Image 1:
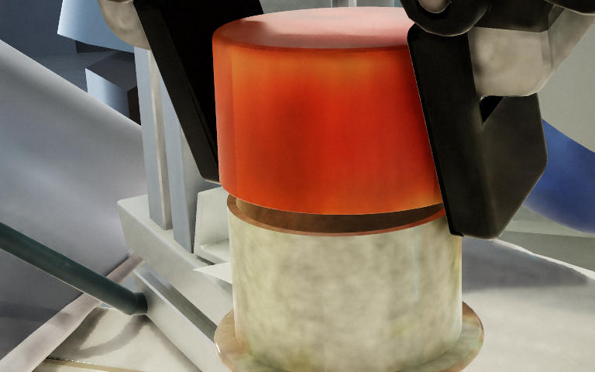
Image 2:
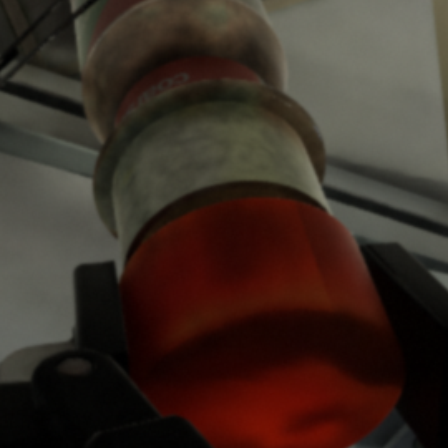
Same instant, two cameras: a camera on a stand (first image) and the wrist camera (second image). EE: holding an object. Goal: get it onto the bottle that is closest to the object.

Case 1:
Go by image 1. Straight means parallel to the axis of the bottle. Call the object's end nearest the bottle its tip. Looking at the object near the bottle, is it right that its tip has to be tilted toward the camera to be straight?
No
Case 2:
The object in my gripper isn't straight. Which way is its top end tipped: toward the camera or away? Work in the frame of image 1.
Away from the camera.
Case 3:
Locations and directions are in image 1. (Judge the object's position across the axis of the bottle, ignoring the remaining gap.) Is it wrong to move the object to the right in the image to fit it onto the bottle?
Yes
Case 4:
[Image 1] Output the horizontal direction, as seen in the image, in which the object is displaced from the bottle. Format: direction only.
right
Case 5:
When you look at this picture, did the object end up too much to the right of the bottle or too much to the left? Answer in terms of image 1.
right
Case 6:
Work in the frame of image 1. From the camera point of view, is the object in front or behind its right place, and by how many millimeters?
Behind, 3.3 mm
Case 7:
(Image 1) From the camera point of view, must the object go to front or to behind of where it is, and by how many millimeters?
To front, 3.3 mm
